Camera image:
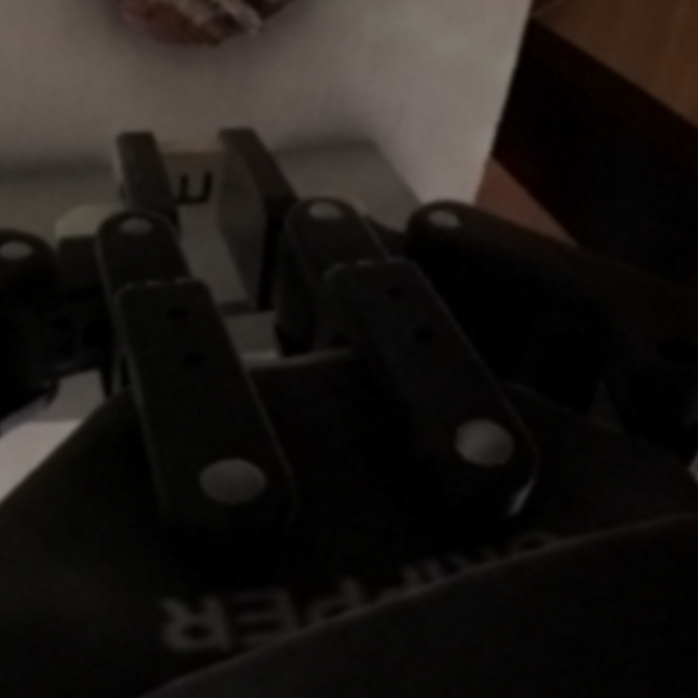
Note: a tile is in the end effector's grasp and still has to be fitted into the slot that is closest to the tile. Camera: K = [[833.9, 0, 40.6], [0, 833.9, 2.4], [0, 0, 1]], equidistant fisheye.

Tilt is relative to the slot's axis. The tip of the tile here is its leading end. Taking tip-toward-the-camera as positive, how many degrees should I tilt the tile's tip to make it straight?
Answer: 8 degrees
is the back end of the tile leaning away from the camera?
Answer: no
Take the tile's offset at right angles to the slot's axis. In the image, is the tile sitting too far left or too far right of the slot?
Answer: Left
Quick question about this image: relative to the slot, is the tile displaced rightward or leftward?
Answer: It's displaced leftward.
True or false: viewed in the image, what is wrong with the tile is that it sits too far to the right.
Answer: False
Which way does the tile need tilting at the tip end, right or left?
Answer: Right
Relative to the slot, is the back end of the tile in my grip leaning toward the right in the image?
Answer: Yes
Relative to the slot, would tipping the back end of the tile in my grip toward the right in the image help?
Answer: No
